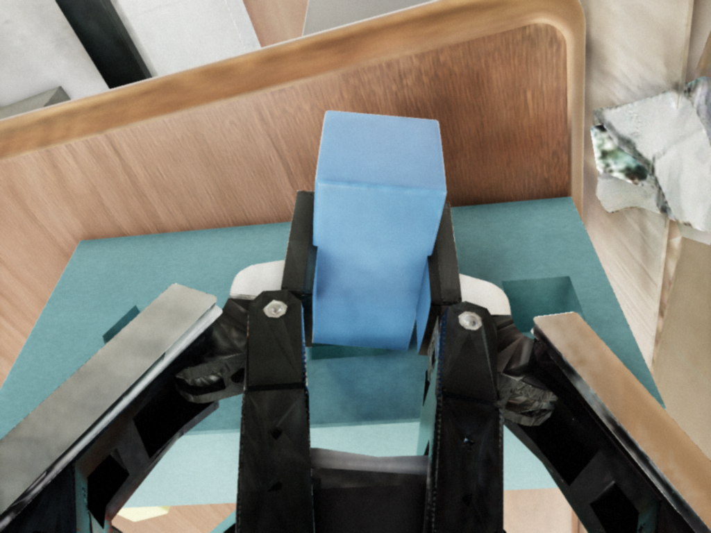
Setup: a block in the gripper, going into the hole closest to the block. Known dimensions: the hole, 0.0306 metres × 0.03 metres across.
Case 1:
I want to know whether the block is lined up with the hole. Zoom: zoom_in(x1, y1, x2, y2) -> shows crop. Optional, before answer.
zoom_in(180, 90, 500, 410)
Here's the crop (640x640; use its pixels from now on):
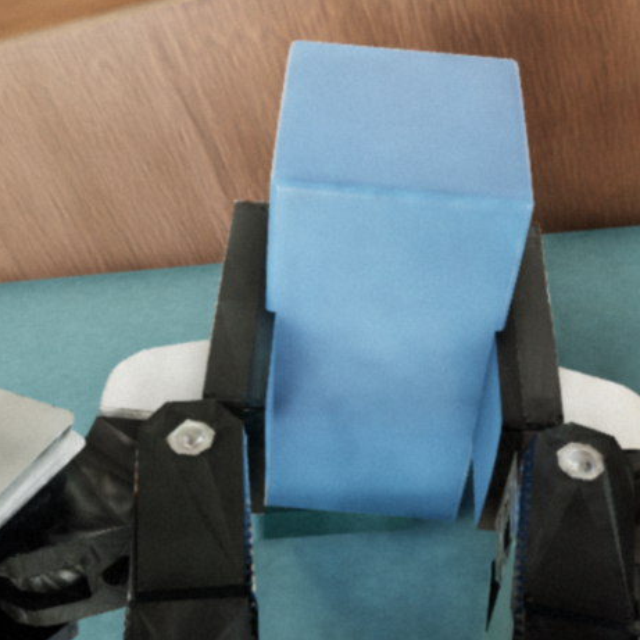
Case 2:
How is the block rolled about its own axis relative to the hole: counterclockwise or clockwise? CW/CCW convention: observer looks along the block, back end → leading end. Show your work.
Across its leading end, its midline runs from (268, 430) to (454, 445)
Matched to the hole, that would run from (268, 433) to (454, 442)
So it's rolled about 3° clockwise
Answer: clockwise
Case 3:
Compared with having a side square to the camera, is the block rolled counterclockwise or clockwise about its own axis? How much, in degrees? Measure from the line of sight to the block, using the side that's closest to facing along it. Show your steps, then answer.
Across its leading end, its midline runs from (268, 430) to (454, 445)
Square to the camera, that would run from (269, 426) to (454, 449)
So it's rolled about 3° counterclockwise
Answer: counterclockwise, 3 deg
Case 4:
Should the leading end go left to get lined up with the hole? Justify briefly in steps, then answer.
Leading end at (361, 437), hole at (317, 456)
Gap along the axis ≈ 3.1 mm
Pushed straight in, it lands at (363, 450)
Its miss has a component of 46.5 px right
Scale that way ≈ 6.35 px/mm
Offset = 46.5 / 6.35 = 7.3 mm
Answer: yes
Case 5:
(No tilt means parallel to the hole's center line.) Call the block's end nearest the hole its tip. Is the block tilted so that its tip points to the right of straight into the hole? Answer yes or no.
no
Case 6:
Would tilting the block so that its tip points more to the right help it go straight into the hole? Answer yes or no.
yes
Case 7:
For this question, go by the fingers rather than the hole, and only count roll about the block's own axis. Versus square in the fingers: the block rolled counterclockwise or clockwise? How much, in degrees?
clockwise, 1 deg
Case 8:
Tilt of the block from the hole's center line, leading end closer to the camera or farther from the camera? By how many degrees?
farther, 4 deg
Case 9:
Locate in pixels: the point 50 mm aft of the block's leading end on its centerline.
(393, 182)
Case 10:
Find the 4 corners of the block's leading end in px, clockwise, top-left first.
(277, 361), (452, 375), (455, 523), (258, 507)
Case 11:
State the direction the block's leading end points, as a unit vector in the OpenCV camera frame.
[-0.07, 0.69, 0.72]
